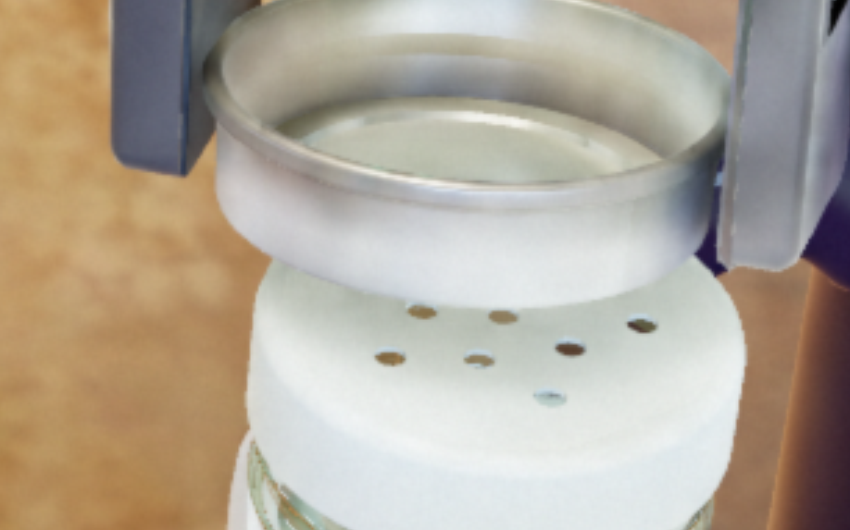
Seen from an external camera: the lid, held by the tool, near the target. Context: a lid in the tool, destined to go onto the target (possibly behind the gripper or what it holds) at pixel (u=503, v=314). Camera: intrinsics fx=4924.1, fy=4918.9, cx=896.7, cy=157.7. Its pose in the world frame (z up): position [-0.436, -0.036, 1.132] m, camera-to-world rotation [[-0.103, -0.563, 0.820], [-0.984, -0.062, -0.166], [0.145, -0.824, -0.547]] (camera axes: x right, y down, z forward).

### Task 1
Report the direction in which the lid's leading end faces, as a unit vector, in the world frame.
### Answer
[-0.18, -0.02, -0.98]
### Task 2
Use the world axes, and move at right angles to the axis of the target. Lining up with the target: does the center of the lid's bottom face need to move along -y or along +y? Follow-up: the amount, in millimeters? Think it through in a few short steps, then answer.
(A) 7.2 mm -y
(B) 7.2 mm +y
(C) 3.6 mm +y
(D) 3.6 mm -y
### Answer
Move right ≈ 4.3 mm, along [-0.10, -0.99, 0.00]
Move farther from the camera ≈ -6.1 mm, along [0.99, -0.10, 0.00]
y: 4.3 × -0.99 + -6.1 × -0.1 = -3.6 mm
=> D
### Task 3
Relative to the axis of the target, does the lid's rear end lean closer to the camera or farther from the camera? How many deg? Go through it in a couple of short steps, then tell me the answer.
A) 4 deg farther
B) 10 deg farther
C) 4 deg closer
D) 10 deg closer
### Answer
If it were straight, the lid would be seen about 56° from end-on
It's seen about 66° from end-on
Its rear end leans 66 - 56 = 10° farther from the camera, so its leading end points closer to the camera
=> B
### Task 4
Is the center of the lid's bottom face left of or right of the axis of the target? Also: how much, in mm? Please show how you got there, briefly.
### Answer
Leading end at (463, 204), target at (503, 314)
Gap along the axis ≈ 6.3 mm
Pushed straight on, it lands at (456, 266)
Its miss has a component of 52.6 px left
Scale that way ≈ 12.14 px/mm
Offset = 52.6 / 12.14 = 4.3 mm
=> Left, 4.3 mm
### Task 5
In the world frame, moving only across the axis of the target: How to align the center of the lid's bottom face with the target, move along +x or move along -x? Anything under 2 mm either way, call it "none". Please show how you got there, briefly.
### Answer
Move right ≈ 4.3 mm, along [-0.10, -0.99, 0.00]
Move farther from the camera ≈ -6.1 mm, along [0.99, -0.10, 0.00]
x: 4.3 × -0.1 + -6.1 × 0.99 = -6.5 mm
=> -x
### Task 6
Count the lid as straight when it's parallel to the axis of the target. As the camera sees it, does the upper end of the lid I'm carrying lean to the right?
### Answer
No
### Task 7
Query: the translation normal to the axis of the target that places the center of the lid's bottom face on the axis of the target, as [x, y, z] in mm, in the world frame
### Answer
[-6.5, -3.7, 0.0]
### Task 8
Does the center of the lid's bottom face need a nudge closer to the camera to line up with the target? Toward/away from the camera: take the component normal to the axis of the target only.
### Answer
Yes
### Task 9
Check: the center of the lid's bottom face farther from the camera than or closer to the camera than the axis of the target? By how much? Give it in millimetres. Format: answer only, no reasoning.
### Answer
Farther, 6.1 mm
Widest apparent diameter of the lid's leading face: 496 px
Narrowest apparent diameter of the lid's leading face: 203 px
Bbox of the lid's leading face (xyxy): [214, 105, 709, 311]
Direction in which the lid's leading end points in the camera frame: [-0.11, 0.91, 0.39]
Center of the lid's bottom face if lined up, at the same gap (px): (510, 252)
